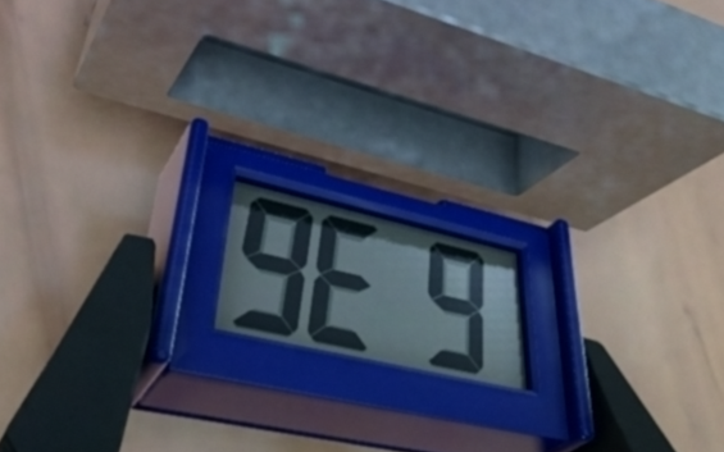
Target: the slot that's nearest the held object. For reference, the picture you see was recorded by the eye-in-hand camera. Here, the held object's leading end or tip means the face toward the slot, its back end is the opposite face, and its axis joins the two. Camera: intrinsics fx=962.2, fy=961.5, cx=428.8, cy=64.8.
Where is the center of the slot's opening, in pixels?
(380, 125)

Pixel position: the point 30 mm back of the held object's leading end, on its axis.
(366, 391)

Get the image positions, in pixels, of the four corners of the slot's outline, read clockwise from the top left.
(204, 32), (582, 152), (517, 197), (165, 96)

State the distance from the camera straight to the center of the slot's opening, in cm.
15.2 cm

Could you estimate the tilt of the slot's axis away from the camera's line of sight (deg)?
60.1°

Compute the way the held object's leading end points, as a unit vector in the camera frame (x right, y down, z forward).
[-0.01, -0.77, 0.64]

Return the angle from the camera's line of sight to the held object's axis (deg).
58.1°

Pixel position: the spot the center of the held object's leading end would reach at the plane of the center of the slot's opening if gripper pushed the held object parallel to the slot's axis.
(377, 130)

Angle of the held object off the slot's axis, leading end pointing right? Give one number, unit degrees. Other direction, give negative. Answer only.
-2.4

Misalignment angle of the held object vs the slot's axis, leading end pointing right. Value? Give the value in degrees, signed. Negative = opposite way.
-2.4

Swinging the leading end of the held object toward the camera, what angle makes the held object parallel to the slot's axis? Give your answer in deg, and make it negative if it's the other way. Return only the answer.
6.2

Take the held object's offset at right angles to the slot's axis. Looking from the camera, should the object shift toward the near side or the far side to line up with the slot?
Near side

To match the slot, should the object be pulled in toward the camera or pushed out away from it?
Pulled in
